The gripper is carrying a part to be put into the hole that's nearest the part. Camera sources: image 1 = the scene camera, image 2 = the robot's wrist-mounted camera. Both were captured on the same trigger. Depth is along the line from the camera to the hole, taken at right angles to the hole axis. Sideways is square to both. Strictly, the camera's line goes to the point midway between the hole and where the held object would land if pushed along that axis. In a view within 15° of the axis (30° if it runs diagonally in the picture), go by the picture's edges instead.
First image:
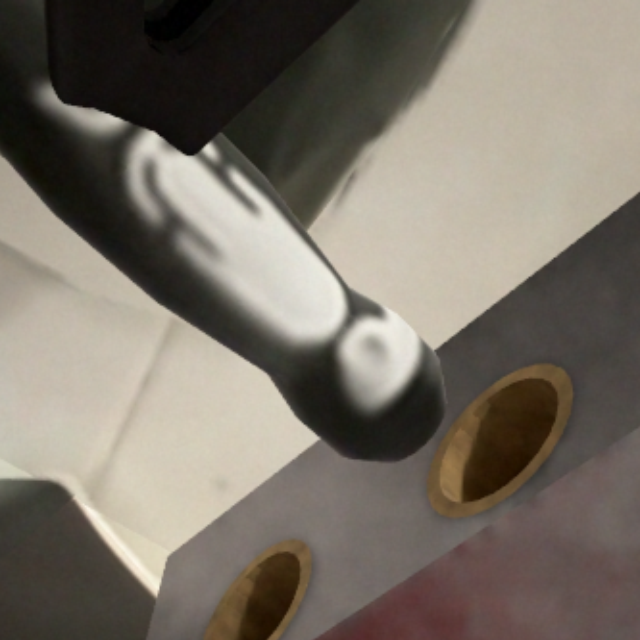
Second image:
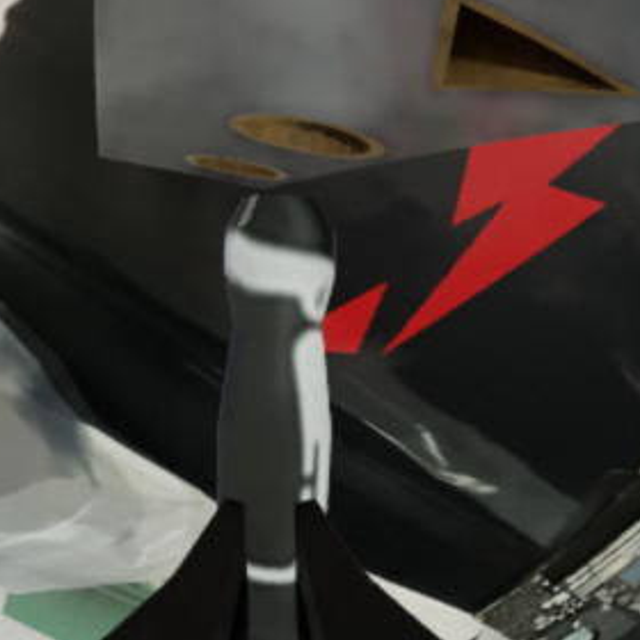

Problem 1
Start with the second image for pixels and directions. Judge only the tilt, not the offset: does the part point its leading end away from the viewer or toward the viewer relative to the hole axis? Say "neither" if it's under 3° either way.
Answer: away
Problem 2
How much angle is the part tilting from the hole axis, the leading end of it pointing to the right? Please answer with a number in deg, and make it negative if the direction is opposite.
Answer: -9
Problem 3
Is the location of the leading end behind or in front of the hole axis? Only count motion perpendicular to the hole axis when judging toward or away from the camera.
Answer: behind
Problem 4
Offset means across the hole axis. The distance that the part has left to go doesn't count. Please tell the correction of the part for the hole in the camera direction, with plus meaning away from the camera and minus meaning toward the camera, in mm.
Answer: -7 mm
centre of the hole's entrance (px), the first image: (496, 439)
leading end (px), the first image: (407, 422)
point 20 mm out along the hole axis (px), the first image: (401, 355)
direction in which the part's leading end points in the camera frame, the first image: [0.66, 0.57, 0.50]
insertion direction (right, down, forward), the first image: [0.73, 0.59, 0.35]
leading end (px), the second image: (281, 201)
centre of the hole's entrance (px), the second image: (306, 137)
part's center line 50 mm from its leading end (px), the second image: (273, 471)
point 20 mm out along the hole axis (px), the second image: (285, 251)
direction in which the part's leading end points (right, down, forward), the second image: [0.03, -1.00, -0.03]
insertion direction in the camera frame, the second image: [0.18, -0.98, -0.08]
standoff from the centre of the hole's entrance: 11 mm
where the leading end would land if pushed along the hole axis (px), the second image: (292, 143)
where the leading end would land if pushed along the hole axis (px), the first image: (458, 465)
